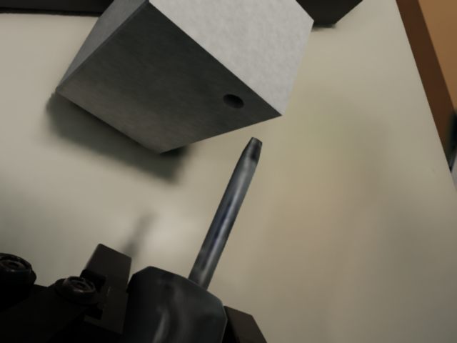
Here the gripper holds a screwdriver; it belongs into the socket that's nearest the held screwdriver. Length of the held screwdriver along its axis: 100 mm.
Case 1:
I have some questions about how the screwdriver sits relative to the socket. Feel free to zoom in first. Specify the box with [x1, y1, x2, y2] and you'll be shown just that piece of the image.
[190, 80, 430, 320]
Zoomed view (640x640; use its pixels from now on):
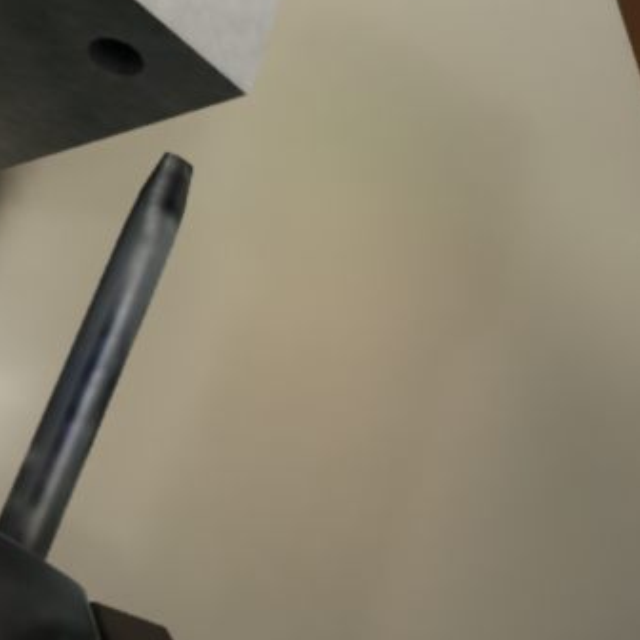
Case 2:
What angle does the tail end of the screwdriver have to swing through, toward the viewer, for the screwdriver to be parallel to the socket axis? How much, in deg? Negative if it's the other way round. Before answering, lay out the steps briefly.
If it were straight, the screwdriver would be seen about 62° from end-on
It's seen about 62° from end-on
Its tail end leans 62 - 62 = 0°
=> 0
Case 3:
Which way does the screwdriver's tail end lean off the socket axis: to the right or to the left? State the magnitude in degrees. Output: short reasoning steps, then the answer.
Leading end at [179, 160]
30 mm back along its center line: [60, 439]
If it were straight, that would be at [81, 448]
The difference has a component of 22.9 px to the left
At about 11.41 px/mm, that's 22.9 / 11.41 = 2.0 mm
Its tail end leans asin(2.0 / 30) = 4° that way, so its leading end points to the right
=> 4° left
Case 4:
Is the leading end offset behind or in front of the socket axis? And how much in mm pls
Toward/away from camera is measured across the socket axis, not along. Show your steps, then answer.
Leading end at [179, 160], socket at [116, 57]
Gap along the axis ≈ 11.2 mm
Pushed straight in, it lands at [210, 69]
Its miss has a component of 21.0 px toward the viewer
Scale that way ≈ 5.25 px/mm
Offset = 21.0 / 5.25 = 4.0 mm
=> 4.0 mm in front
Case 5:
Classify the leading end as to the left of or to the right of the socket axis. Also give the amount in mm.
9.7 mm right
